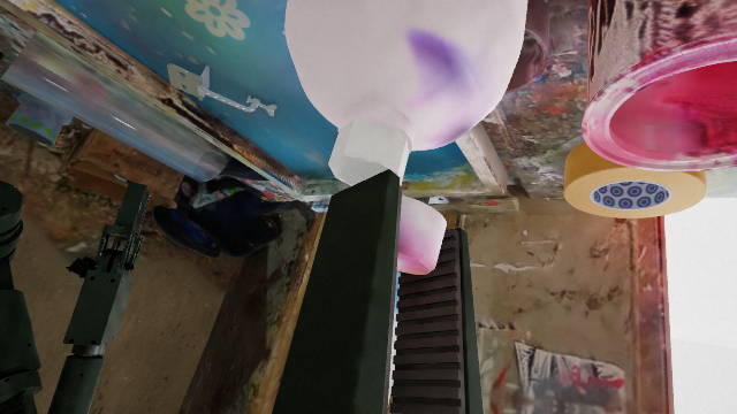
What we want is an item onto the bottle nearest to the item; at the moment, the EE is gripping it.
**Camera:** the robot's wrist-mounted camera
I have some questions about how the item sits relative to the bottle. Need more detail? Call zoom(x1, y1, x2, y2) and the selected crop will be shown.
zoom(230, 60, 500, 330)
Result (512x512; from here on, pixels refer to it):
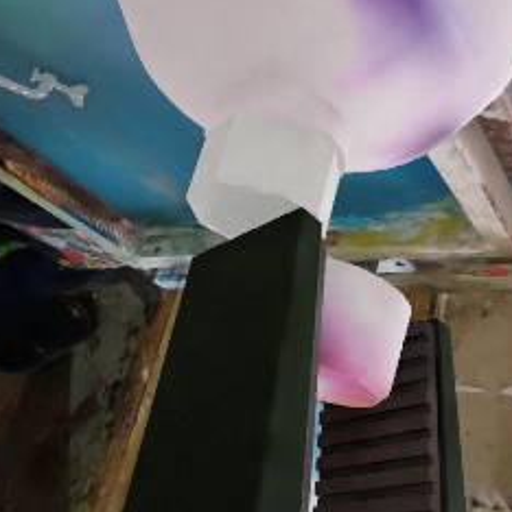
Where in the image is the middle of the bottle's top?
(255, 220)
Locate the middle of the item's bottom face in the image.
(333, 291)
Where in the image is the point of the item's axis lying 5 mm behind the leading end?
(324, 318)
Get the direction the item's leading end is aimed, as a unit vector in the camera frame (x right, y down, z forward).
[0.32, -0.88, 0.34]
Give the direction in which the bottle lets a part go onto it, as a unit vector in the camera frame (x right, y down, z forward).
[0.25, -0.90, 0.35]
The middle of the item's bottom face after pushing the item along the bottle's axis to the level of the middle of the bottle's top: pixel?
(338, 269)
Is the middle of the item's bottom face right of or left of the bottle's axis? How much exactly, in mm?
right, 15 mm
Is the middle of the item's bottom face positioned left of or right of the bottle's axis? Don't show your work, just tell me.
right
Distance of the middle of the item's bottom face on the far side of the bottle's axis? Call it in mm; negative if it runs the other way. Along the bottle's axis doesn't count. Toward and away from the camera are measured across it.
11
